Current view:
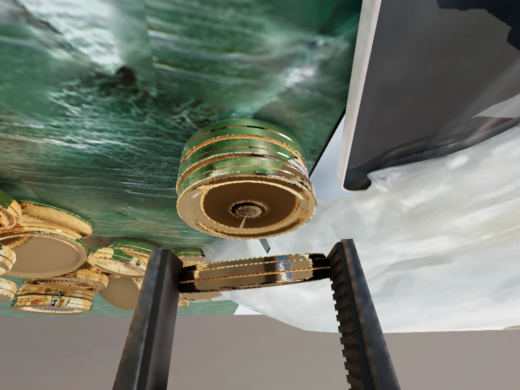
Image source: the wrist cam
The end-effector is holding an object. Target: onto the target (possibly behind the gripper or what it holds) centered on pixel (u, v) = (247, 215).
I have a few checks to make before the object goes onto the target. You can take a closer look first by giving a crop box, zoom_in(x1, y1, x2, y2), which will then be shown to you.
zoom_in(130, 70, 440, 380)
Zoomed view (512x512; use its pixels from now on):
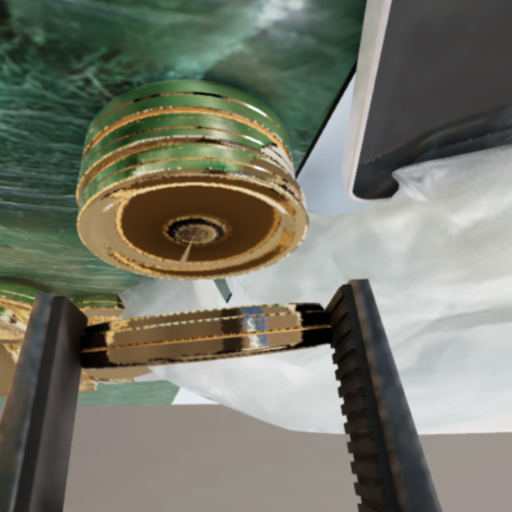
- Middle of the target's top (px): (194, 240)
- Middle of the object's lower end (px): (205, 317)
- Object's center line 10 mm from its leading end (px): (208, 351)
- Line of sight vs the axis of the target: 63.4°
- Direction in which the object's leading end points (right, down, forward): [-0.10, -0.95, 0.31]
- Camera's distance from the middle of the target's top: 13.3 cm
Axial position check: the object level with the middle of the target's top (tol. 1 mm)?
No
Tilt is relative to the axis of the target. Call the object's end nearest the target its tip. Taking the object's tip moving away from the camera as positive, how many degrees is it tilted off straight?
-13.2°
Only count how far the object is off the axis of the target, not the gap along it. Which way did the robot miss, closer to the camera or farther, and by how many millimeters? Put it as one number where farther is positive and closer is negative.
+6.6 mm
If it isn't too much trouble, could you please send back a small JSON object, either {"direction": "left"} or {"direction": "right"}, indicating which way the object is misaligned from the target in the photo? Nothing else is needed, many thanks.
{"direction": "right"}
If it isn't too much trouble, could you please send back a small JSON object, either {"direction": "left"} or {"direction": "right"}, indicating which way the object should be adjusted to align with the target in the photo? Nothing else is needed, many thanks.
{"direction": "left"}
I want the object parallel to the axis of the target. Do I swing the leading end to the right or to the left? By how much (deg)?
Right, 4.3°
